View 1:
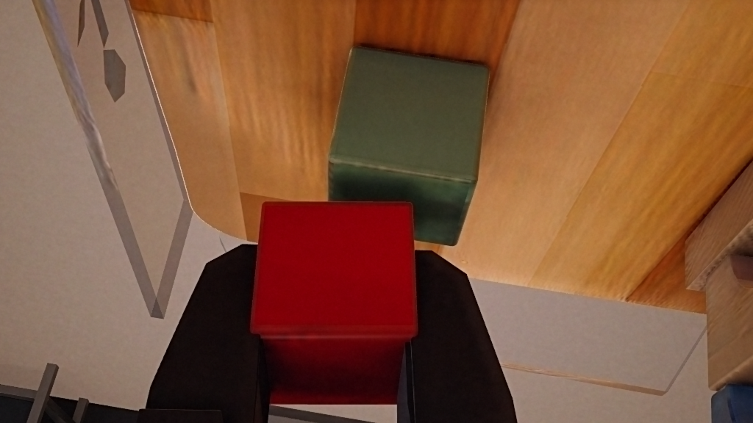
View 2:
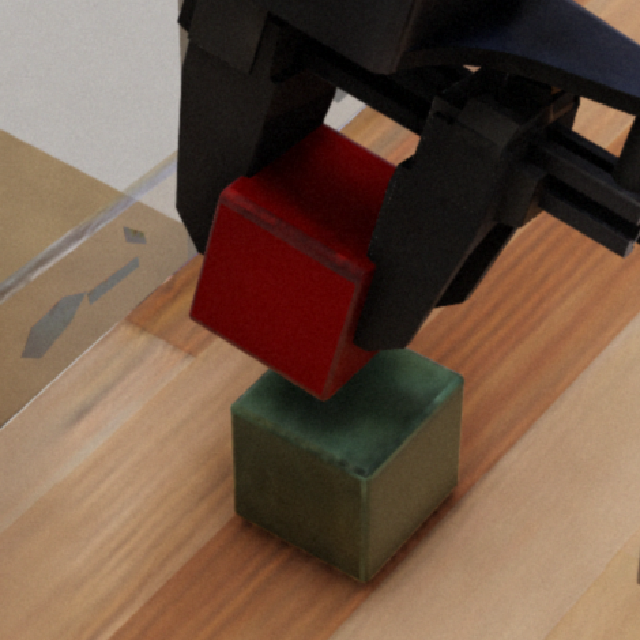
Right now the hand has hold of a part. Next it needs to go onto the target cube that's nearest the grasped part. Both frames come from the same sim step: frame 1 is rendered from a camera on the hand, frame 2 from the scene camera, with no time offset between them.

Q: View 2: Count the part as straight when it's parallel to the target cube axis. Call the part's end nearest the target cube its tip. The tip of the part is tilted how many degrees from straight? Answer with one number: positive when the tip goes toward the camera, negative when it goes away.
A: +2°
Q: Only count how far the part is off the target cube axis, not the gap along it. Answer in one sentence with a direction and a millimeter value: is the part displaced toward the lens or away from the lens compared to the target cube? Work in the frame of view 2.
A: It is displaced 6.3 mm away from the lens.
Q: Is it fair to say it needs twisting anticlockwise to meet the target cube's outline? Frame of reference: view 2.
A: No
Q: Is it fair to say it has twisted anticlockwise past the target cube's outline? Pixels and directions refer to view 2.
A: Yes
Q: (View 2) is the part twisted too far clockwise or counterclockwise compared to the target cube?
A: counterclockwise
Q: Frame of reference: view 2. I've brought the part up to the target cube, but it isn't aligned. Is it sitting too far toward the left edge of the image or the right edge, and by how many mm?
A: The left edge, 8.2 mm
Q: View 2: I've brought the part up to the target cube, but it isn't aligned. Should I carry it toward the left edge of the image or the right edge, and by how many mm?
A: The right edge, 8.2 mm
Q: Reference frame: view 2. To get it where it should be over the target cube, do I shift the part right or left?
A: right
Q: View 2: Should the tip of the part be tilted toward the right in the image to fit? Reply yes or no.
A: yes
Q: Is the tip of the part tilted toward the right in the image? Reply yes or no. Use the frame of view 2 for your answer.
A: no
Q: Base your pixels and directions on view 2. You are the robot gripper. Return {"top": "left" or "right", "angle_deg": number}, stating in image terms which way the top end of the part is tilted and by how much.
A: {"top": "right", "angle_deg": 12}
